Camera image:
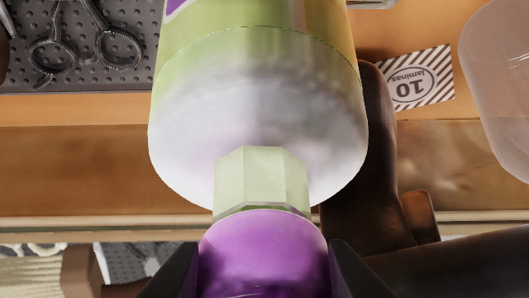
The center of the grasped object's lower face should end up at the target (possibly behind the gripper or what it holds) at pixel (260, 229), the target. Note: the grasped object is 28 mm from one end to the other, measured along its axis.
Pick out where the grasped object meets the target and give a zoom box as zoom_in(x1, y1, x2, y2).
zoom_in(190, 118, 370, 298)
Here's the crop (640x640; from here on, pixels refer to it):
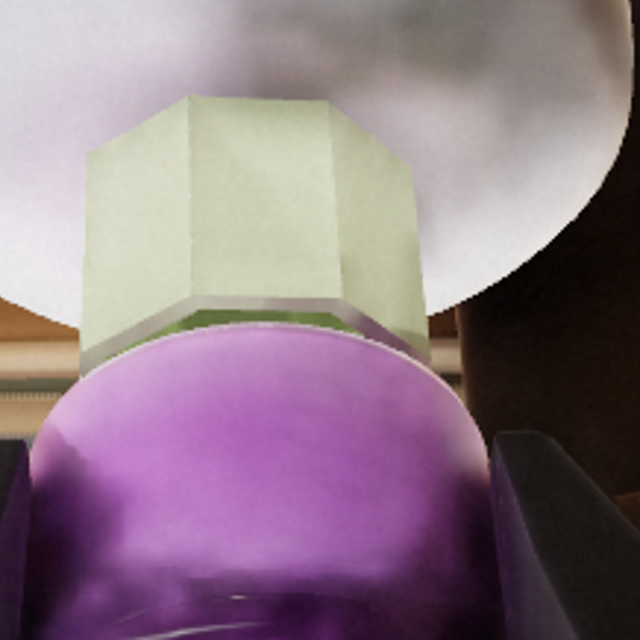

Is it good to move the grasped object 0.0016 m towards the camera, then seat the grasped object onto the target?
No. Swing the grasped object's tail end 7° away from the camera, pivoting on its leading end. Then make that move, and push it straight on.
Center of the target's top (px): x=250, y=396
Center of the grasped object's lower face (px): x=257, y=467
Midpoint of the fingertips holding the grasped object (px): x=261, y=517
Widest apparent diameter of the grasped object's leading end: 459 px
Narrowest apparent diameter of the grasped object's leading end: 287 px
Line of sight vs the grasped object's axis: 52°
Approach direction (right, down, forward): [-0.03, -0.76, 0.65]
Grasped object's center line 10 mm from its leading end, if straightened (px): x=261, y=621
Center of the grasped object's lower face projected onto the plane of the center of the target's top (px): x=255, y=410
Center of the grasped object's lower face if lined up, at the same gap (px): x=252, y=454
